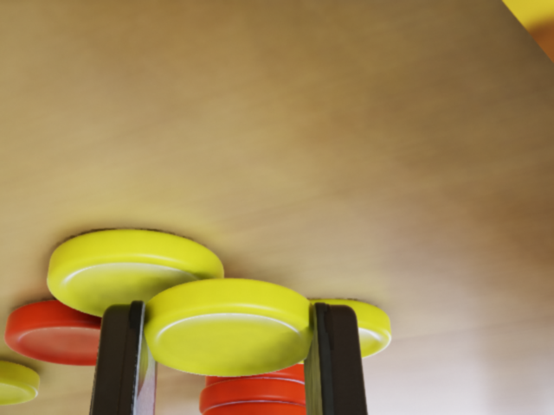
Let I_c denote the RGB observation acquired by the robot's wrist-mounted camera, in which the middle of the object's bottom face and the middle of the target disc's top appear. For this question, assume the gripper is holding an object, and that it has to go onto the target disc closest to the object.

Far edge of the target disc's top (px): (139, 323)
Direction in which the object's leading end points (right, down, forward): [-0.02, -0.83, 0.56]
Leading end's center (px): (230, 317)
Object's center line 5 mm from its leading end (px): (229, 343)
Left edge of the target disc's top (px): (46, 291)
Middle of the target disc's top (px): (136, 294)
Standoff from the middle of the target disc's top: 5 mm
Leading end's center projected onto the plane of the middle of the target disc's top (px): (230, 293)
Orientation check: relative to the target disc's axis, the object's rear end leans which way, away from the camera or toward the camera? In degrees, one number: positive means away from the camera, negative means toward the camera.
-5
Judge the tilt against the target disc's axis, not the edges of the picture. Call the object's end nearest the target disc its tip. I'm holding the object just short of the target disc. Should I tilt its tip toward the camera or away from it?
Toward the camera.
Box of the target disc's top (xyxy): [46, 258, 223, 322]
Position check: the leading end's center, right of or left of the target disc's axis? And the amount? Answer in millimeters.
Right, 17 mm
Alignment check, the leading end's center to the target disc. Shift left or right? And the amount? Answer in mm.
Left, 17 mm
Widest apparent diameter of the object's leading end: 177 px
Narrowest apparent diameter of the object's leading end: 75 px
